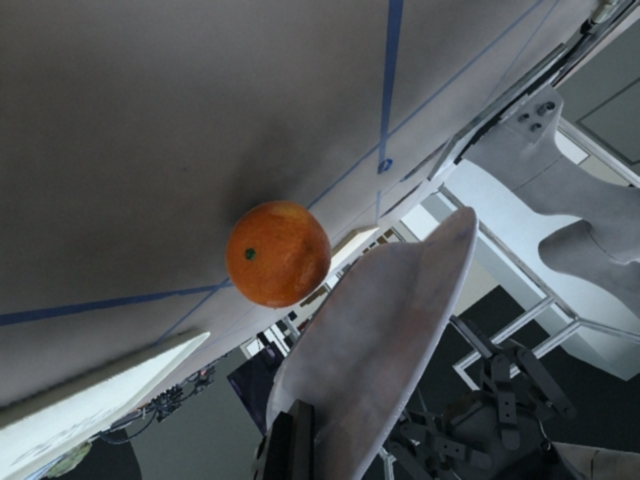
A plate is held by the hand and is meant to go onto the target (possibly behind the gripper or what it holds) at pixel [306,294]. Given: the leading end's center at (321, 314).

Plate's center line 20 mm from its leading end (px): (344, 332)
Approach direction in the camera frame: [-0.63, -0.75, 0.21]
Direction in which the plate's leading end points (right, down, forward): [-0.81, -0.54, 0.24]
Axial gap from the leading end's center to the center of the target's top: 17.9 mm
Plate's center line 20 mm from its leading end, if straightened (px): (339, 338)
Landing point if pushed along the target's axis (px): (306, 295)
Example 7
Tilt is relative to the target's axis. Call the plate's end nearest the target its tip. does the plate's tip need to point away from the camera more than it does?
no
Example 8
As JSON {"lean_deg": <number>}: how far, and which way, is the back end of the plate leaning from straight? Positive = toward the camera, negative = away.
{"lean_deg": 6}
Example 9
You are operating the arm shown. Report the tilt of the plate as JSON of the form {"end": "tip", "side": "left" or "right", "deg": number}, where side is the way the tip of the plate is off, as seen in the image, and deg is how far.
{"end": "tip", "side": "left", "deg": 15}
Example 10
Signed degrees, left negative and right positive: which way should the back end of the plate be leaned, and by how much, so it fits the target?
-15°
